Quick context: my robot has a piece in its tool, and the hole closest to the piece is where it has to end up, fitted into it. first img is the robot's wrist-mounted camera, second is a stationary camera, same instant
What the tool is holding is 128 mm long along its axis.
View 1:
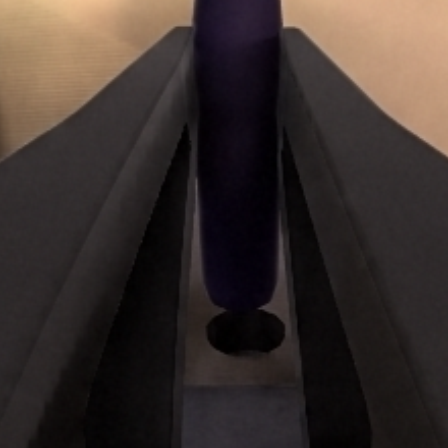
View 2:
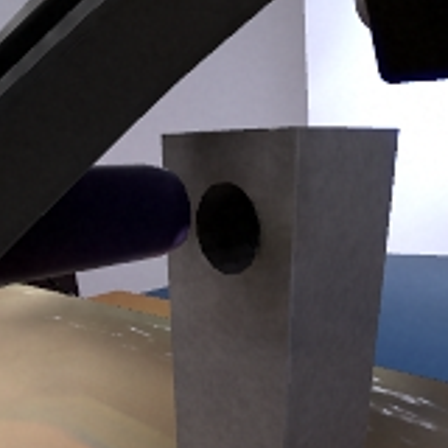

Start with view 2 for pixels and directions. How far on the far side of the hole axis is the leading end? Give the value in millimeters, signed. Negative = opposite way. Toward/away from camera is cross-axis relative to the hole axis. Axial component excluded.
-2
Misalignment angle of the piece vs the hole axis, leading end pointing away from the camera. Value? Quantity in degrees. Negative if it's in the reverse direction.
0
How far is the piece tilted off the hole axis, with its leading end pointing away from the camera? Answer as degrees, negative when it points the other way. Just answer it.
0
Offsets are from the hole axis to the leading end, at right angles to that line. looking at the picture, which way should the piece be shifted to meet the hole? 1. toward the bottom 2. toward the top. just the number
1
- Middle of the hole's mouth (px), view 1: (245, 331)
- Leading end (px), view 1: (241, 296)
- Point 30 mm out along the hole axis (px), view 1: (241, 190)
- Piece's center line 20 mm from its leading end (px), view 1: (238, 193)
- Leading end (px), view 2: (172, 209)
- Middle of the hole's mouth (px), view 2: (225, 229)
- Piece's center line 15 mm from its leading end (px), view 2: (78, 222)
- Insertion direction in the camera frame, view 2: [0.74, -0.24, 0.63]
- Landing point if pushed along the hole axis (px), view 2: (228, 202)
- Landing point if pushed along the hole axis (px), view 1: (243, 346)
